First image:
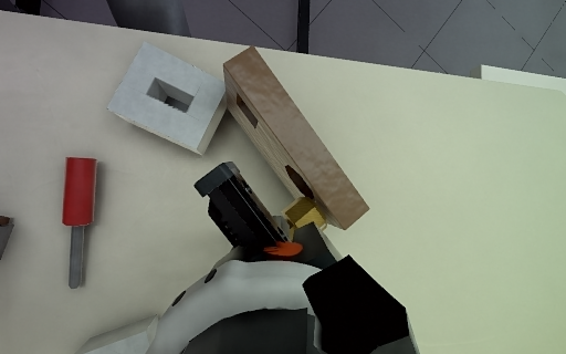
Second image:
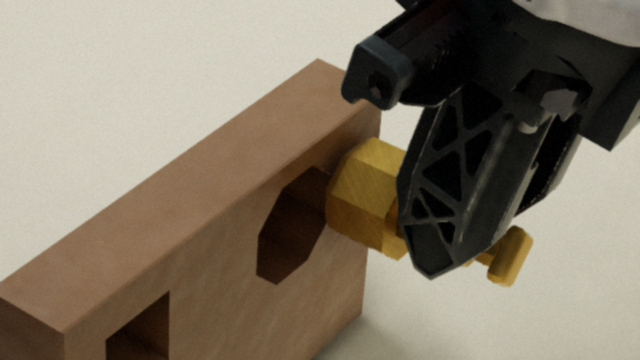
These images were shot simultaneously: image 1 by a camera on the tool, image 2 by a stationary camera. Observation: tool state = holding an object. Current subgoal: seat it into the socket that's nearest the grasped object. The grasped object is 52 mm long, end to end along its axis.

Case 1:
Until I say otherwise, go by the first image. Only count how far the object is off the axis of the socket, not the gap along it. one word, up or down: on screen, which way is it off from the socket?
down

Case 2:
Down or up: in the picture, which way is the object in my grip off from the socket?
down

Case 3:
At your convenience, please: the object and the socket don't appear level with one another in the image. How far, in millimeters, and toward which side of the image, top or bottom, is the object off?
Toward the bottom, 20.7 mm

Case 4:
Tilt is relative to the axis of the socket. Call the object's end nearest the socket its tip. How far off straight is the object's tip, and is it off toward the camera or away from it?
2°, away from the camera
